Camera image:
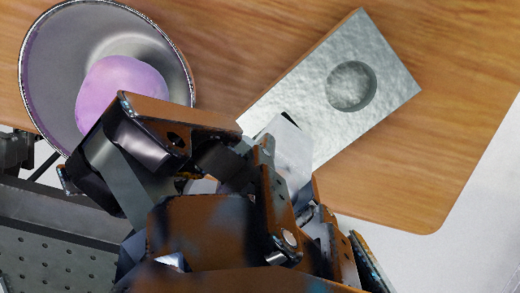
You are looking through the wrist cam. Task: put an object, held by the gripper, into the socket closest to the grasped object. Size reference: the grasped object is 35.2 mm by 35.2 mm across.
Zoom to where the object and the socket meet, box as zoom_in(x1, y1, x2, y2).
zoom_in(220, 80, 330, 190)
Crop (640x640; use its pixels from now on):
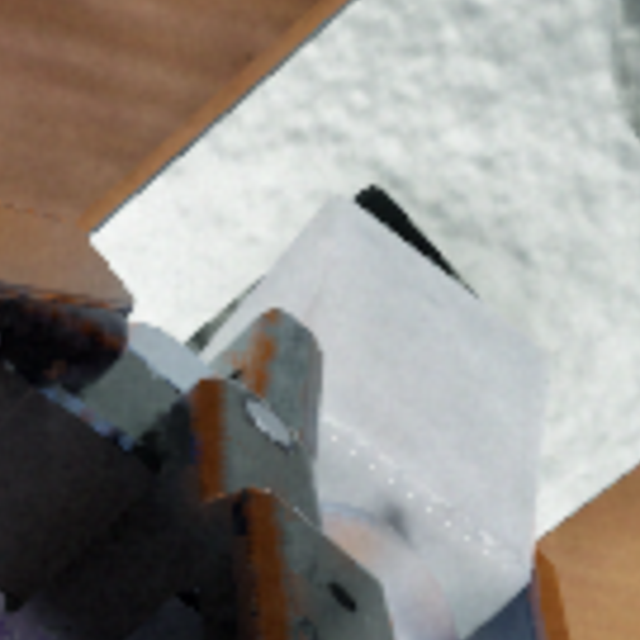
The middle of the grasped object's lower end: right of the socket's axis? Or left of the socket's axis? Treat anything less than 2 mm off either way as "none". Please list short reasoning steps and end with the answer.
Leading end at (359, 374), socket at (359, 371)
Gap along the axis ≈ 3.5 mm
Pushed straight in, it lands at (358, 366)
Its miss has a component of 0.1 px left
Scale that way ≈ 7.73 px/mm
Offset = 0.1 / 7.73 = 0.0 mm
Answer: none
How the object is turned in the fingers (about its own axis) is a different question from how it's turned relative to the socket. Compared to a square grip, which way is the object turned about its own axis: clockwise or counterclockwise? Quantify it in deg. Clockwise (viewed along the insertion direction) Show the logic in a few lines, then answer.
Across its leading end, its midline runs from (250, 291) to (466, 456)
Square in the fingers, that would run from (260, 280) to (455, 466)
So it's rolled about 6° counterclockwise
Answer: counterclockwise, 6 deg
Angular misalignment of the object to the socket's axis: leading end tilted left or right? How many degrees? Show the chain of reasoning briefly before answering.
Leading end at (359, 374)
30 mm back along its center line: (342, 472)
If it were straight, that would be at (363, 461)
The difference has a component of 21.4 px left
At about 9.06 px/mm, that's 21.4 / 9.06 = 2.4 mm
Its back end leans asin(2.4 / 30) = 5° that way, so its leading end points right
Answer: right, 5 deg
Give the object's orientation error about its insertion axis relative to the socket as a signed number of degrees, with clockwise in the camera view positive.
-11°
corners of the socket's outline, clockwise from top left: (163, 358), (375, 178), (556, 385), (344, 550)
